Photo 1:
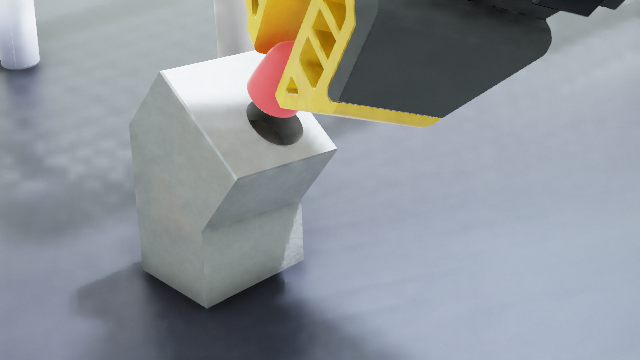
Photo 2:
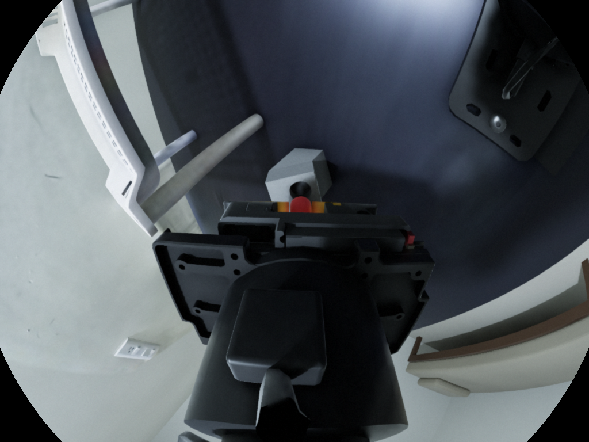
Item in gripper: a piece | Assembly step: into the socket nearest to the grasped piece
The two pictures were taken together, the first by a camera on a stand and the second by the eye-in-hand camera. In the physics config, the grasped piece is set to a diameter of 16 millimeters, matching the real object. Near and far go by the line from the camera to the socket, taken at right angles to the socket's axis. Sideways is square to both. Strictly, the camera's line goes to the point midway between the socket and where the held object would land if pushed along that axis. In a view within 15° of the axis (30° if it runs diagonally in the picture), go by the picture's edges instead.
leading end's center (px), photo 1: (272, 96)
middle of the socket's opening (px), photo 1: (275, 121)
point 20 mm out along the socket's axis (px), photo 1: (306, 75)
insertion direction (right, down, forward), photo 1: [-0.45, 0.60, 0.66]
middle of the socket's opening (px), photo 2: (300, 191)
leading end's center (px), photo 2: (300, 205)
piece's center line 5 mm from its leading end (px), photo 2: (300, 208)
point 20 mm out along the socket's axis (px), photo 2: (300, 204)
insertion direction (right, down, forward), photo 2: [0.01, -0.58, 0.82]
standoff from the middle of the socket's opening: 10.9 mm
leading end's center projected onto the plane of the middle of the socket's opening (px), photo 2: (300, 198)
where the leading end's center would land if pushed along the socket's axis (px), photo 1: (256, 121)
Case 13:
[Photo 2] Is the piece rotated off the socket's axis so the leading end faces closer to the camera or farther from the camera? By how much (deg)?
farther, 0.3°
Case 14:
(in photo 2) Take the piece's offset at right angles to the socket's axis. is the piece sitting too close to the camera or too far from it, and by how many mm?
too far from the camera, 6.4 mm
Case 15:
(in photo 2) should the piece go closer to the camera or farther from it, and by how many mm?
closer to the camera, 6.4 mm
